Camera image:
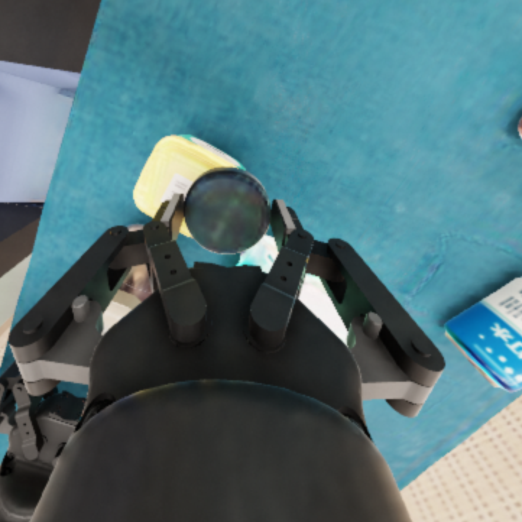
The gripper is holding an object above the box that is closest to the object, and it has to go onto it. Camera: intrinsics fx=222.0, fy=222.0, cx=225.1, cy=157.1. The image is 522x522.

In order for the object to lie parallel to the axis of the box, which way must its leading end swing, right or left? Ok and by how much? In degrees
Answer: 0°
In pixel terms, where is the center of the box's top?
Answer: [192, 198]
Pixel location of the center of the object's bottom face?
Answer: [226, 207]
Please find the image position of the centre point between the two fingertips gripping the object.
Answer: [227, 207]
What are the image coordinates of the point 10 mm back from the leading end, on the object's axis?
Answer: [226, 213]
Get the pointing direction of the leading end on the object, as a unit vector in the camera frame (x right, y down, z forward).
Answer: [0.02, -0.24, 0.97]
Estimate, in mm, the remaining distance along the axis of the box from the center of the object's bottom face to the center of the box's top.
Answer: 2 mm
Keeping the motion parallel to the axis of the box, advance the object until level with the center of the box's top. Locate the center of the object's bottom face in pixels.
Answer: [226, 206]
